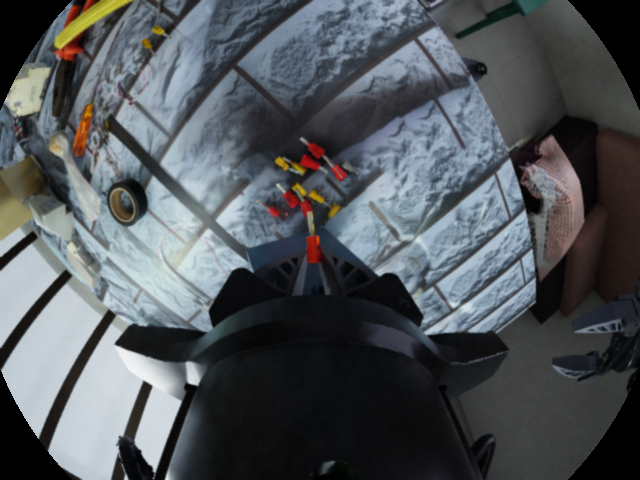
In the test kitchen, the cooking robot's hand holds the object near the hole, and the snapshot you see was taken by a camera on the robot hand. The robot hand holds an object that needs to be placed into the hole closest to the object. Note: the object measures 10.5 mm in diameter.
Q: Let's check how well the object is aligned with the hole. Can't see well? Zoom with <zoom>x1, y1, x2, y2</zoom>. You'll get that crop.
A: <zoom>220, 150, 380, 310</zoom>
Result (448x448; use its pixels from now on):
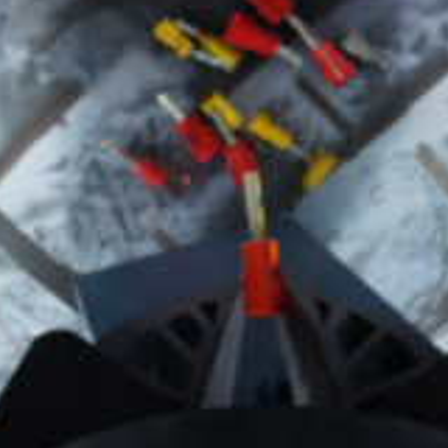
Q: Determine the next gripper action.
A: Tilt the object's back end 23.7° closer to the camera, pivoting on its leading end. Shift the object 2.8 mm farther from the camera. Then slide it straight in.
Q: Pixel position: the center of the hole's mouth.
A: (274, 393)
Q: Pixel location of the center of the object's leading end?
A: (266, 311)
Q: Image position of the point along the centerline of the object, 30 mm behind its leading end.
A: (254, 183)
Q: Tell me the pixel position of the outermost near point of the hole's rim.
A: (276, 408)
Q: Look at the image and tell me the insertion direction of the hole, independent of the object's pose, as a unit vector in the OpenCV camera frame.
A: [0.08, 0.87, 0.49]
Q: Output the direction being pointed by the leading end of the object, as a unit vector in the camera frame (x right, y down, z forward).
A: [0.09, 0.99, 0.10]
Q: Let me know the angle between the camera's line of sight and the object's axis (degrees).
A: 79.2°
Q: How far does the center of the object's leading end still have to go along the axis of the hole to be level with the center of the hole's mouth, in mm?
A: 28.2 mm
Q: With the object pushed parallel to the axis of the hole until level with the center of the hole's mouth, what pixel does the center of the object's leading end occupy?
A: (275, 400)
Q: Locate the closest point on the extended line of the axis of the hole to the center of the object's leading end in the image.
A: (265, 305)
